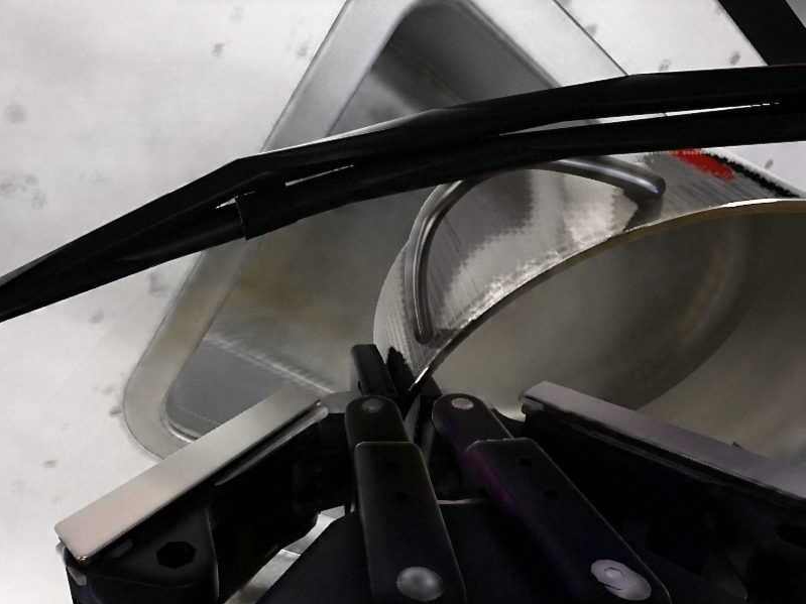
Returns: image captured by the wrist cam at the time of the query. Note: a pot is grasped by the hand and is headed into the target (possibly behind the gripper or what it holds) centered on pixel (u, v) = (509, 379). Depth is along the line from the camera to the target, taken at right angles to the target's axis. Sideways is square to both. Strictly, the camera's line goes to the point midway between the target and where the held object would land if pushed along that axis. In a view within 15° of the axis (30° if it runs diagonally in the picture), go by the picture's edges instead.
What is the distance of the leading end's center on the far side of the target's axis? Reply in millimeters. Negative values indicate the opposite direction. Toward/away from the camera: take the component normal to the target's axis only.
-28.1
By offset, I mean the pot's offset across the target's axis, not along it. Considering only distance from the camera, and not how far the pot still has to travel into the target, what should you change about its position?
Move it farther from the camera
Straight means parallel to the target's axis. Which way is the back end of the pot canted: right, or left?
It's canted left.
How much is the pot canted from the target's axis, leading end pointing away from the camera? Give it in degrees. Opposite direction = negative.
-2
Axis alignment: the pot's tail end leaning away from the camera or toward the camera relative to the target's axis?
away
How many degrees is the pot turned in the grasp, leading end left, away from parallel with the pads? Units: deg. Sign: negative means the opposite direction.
2
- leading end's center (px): (545, 296)
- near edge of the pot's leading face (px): (455, 198)
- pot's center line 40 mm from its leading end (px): (598, 378)
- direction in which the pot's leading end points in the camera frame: [-0.06, -0.70, 0.72]
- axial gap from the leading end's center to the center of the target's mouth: 9.7 mm
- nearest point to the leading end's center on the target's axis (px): (522, 393)
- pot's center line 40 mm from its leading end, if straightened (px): (620, 358)
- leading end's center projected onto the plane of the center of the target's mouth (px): (530, 284)
